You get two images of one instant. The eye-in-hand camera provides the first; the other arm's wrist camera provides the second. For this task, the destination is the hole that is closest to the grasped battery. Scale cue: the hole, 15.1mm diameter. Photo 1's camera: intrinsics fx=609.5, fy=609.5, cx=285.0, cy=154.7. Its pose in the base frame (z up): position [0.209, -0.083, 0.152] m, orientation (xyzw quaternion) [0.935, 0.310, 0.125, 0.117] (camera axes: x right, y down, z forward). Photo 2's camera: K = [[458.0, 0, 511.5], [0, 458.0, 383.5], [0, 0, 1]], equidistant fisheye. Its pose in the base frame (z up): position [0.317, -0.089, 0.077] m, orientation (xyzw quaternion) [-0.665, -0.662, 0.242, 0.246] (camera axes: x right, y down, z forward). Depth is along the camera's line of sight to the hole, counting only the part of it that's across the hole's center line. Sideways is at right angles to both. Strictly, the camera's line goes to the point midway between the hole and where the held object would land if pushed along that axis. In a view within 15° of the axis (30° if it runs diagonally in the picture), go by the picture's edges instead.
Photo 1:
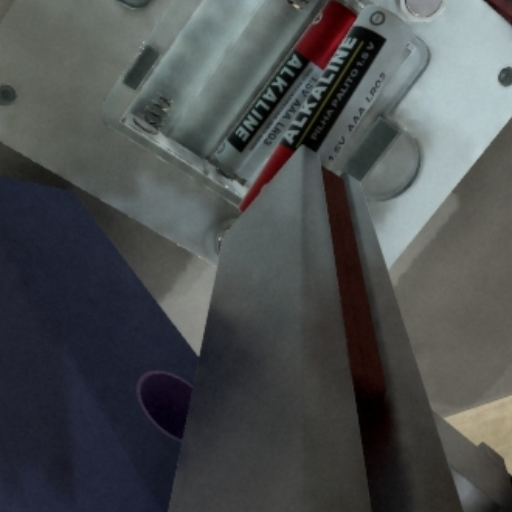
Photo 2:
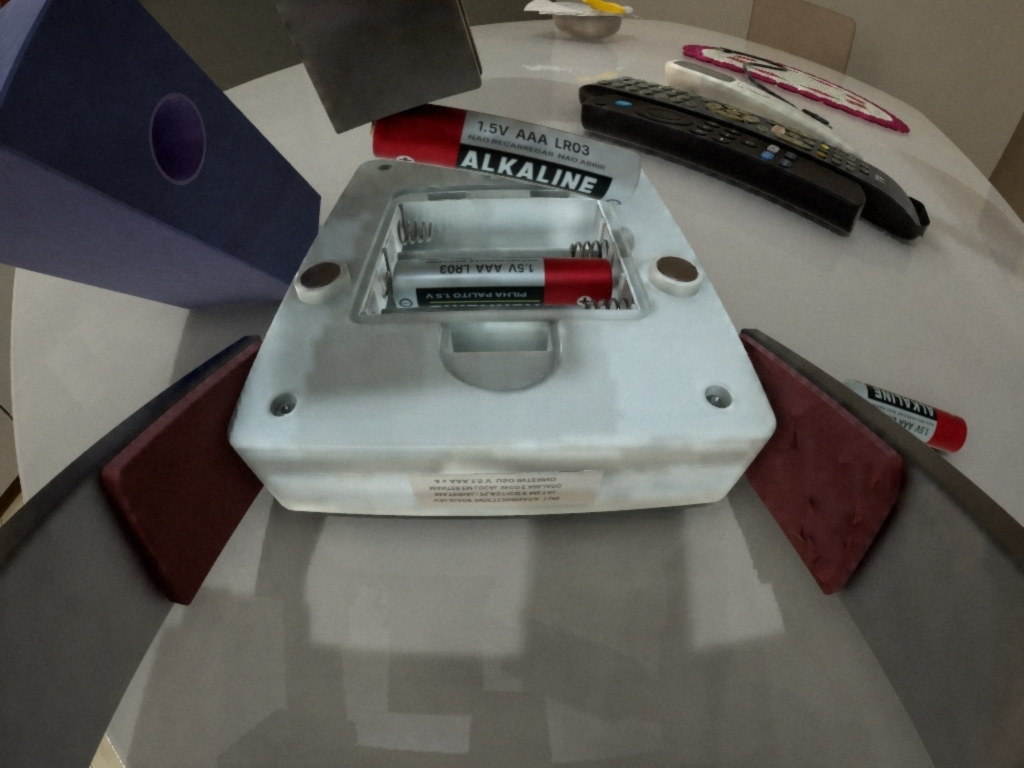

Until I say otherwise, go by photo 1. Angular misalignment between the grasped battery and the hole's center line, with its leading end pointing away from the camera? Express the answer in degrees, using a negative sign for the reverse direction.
-13

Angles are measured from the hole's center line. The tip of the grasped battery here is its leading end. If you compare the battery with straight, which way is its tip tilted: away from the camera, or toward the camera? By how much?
Toward the camera, 13 degrees

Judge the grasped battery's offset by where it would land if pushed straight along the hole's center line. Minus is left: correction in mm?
7.3 mm

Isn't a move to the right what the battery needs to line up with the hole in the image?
Yes

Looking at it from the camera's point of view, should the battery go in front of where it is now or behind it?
front

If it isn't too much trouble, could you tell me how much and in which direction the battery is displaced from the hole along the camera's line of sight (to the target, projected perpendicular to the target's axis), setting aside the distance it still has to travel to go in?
4.1 mm away from the camera
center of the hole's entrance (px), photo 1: (177, 406)
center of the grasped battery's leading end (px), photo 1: (257, 229)
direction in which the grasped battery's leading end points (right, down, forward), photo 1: [-0.53, 0.84, -0.08]
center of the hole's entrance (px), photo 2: (179, 138)
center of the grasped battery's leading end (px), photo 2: (372, 127)
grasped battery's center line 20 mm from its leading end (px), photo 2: (493, 145)
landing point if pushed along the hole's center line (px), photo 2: (204, 158)
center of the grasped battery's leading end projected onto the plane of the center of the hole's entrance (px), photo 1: (153, 370)

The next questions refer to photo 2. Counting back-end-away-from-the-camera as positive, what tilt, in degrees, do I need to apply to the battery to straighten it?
-4 degrees

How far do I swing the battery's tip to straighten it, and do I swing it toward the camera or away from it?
4°, away from the camera
